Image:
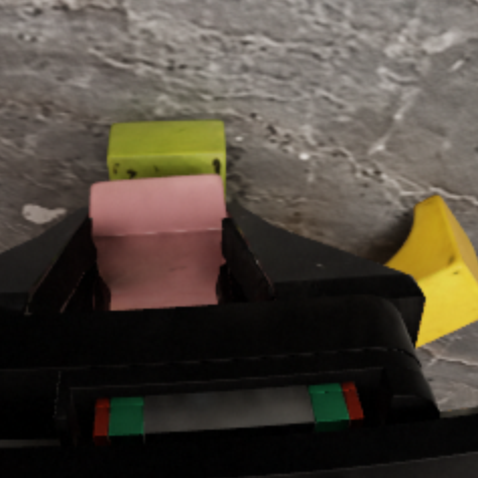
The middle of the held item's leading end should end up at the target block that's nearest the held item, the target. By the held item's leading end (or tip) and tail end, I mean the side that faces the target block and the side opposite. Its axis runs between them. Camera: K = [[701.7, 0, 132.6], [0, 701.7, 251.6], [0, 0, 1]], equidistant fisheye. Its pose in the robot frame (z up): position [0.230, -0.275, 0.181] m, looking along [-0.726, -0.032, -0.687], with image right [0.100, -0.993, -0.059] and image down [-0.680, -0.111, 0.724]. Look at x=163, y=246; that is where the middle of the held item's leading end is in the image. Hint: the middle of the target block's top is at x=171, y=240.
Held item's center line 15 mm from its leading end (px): x=165, y=298
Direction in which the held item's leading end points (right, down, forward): [-0.02, -0.86, 0.52]
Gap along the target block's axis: 10.6 mm
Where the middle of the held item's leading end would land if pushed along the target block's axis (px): x=164, y=218
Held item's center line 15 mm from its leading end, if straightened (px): x=161, y=291

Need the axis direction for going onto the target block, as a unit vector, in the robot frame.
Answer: [0.00, 0.00, -1.00]

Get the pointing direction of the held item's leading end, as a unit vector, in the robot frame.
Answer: [0.20, 0.10, -0.97]

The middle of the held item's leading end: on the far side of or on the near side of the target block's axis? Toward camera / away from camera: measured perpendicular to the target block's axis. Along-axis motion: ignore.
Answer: Near side

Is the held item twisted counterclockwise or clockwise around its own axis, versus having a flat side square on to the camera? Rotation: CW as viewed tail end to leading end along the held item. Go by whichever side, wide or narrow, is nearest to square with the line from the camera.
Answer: Counterclockwise

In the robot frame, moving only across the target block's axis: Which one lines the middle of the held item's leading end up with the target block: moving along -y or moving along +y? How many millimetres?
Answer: -y, 3.2 mm

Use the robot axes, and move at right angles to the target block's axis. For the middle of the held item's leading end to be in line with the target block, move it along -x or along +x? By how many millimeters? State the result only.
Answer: -x, 8.3 mm

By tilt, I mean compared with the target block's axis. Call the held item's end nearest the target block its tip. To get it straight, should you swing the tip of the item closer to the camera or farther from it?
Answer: farther

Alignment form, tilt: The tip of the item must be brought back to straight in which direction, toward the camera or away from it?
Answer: The tip must be brought back 12° away from the camera.

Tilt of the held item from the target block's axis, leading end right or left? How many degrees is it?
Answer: Left, 4°
